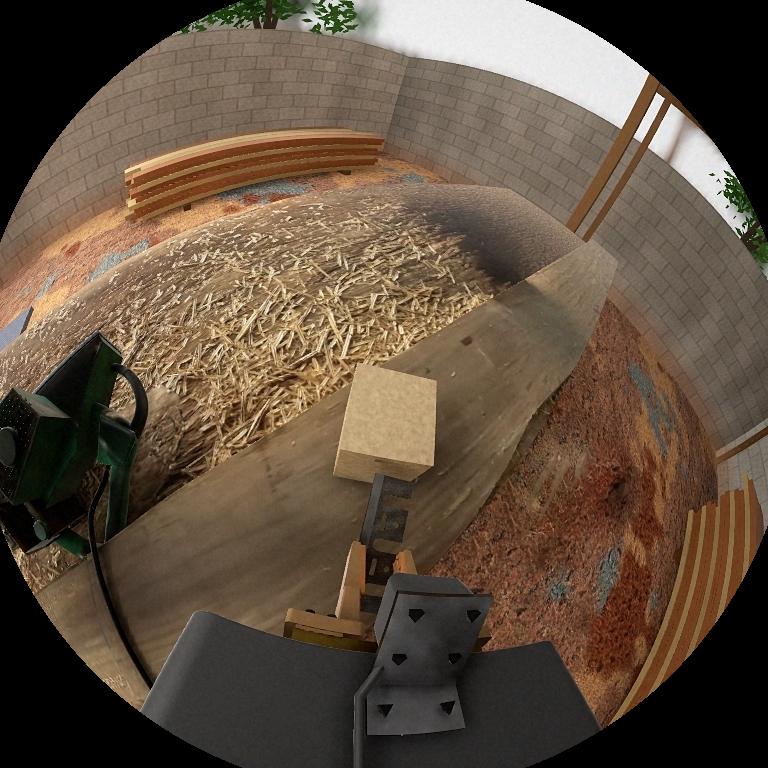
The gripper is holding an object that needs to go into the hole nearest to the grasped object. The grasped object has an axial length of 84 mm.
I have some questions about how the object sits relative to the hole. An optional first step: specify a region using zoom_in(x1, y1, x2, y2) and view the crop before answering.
zoom_in(240, 420, 460, 640)
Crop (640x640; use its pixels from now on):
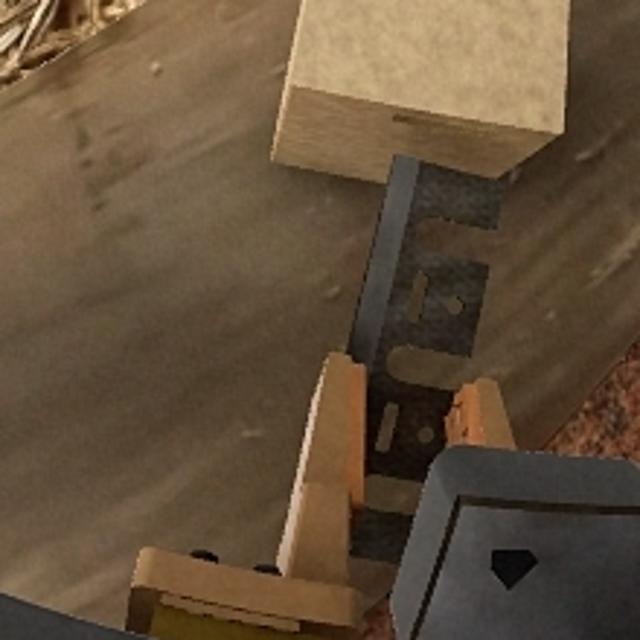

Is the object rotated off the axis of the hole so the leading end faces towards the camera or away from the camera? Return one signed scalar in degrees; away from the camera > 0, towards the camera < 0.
-1

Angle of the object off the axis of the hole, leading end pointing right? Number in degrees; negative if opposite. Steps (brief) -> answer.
Leading end at (449, 168)
50 mm back along its center line: (398, 400)
If it were straight, that would be at (421, 404)
The difference has a component of 24.1 px left
At about 5.15 px/mm, that's 24.1 / 5.15 = 4.7 mm
Its back end leans asin(4.7 / 50) = 5° that way, so its leading end points right
Final answer: 5
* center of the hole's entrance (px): (454, 128)
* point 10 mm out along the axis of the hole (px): (449, 173)
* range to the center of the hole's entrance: 17.4 cm
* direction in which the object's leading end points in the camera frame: [0.21, -0.82, 0.53]
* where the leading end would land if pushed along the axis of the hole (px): (453, 133)
